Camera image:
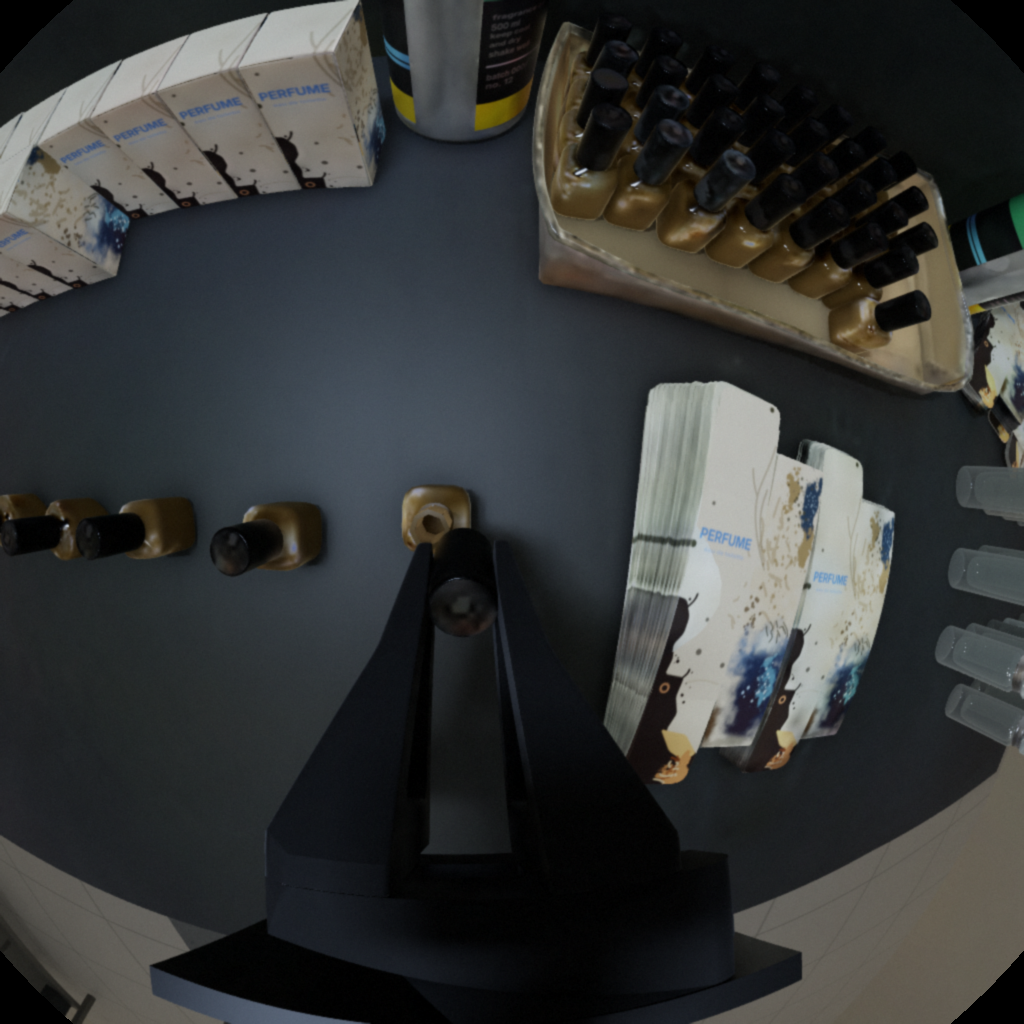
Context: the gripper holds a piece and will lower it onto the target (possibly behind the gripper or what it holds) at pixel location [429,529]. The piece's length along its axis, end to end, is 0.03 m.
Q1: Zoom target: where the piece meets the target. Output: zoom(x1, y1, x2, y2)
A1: zoom(350, 470, 530, 650)
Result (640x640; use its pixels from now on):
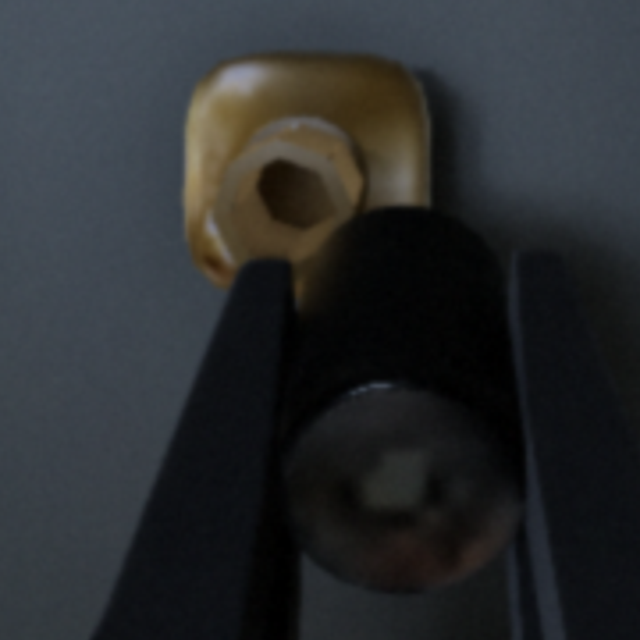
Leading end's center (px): [404, 297]
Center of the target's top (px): [281, 212]
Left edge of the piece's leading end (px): [300, 298]
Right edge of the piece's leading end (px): [508, 296]
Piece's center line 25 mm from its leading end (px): [403, 456]
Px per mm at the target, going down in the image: 12.1
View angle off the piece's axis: 23°
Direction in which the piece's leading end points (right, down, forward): [-0.09, -0.31, 0.95]
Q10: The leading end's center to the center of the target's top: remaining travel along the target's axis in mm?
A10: Can't tell exactly when looking along the axis: probably 0 to 14 mm. A side view would settle it.
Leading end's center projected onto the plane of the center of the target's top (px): [404, 277]
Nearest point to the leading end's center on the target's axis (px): [270, 228]
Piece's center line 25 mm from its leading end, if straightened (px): [403, 362]
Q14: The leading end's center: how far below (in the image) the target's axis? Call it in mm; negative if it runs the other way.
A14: 5.4
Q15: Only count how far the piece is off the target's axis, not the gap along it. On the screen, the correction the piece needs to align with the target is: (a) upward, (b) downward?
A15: (a) upward
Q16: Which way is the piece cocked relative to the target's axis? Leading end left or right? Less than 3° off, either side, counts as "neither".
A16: neither
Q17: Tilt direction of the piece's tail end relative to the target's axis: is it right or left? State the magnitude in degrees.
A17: 0°
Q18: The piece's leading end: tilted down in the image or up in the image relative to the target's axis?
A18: Up
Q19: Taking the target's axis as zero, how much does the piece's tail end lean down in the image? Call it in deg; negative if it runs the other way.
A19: 14
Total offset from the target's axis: 11.5 mm
